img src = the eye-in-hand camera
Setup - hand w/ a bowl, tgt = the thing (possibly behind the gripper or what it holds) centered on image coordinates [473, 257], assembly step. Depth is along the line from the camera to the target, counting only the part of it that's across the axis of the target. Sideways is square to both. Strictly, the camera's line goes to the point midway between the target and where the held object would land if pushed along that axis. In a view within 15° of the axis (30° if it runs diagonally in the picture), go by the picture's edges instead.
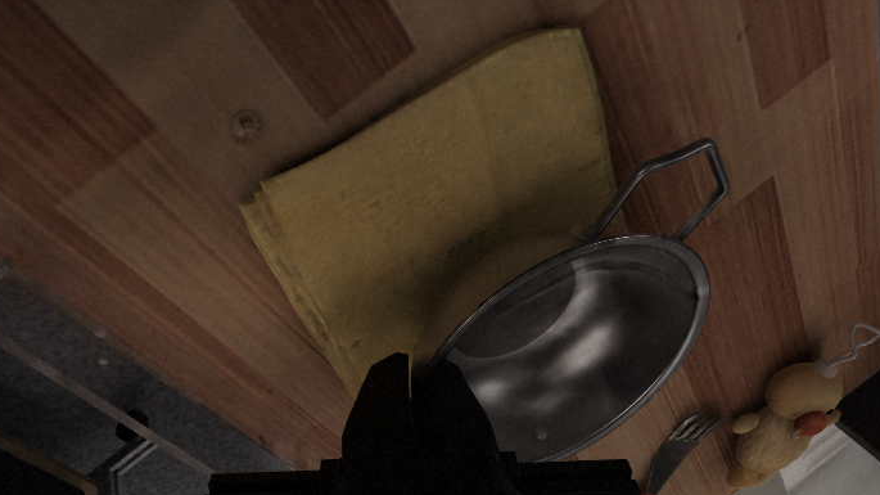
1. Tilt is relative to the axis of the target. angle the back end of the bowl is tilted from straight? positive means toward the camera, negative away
-7°
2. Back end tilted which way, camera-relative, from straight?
Away from the camera.
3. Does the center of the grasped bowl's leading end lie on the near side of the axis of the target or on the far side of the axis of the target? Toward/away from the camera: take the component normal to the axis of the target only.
Far side
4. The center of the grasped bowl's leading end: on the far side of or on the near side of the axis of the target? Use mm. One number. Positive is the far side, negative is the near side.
+22
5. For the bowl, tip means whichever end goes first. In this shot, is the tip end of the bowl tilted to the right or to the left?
It's tilted to the right.
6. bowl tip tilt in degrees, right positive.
5
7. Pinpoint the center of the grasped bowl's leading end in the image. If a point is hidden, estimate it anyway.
(512, 305)
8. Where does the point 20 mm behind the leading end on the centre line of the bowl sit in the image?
(544, 350)
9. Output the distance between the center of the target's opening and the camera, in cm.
21.4 cm
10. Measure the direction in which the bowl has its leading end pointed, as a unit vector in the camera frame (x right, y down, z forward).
[-0.39, -0.63, 0.67]
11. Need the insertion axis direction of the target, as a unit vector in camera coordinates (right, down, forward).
[-0.39, -0.52, 0.76]
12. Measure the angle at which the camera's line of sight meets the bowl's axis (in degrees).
55°
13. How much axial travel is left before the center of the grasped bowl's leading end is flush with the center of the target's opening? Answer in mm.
5 mm
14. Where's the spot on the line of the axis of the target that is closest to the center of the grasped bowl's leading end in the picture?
(481, 266)
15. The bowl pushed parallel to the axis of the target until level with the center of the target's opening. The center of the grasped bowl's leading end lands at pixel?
(504, 296)
